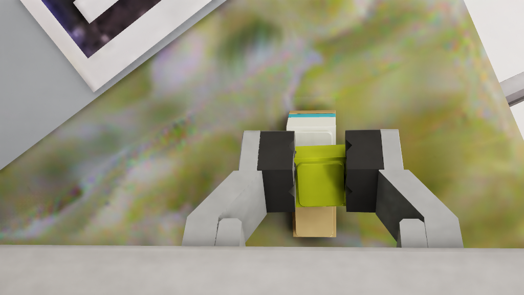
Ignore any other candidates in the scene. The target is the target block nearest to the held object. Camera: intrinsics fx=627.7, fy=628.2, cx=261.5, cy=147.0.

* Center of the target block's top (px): [311, 163]
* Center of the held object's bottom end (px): [321, 169]
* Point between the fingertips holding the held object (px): [320, 142]
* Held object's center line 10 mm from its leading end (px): [321, 183]
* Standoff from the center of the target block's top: 11 mm
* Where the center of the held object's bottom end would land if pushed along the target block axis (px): [321, 155]

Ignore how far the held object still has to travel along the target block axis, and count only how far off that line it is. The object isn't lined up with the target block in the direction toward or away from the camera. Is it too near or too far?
Too near

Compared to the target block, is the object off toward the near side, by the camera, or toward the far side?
Toward the near side, 3 mm.

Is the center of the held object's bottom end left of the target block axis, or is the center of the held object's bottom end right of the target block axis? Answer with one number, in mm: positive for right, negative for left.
3

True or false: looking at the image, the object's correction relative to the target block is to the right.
False
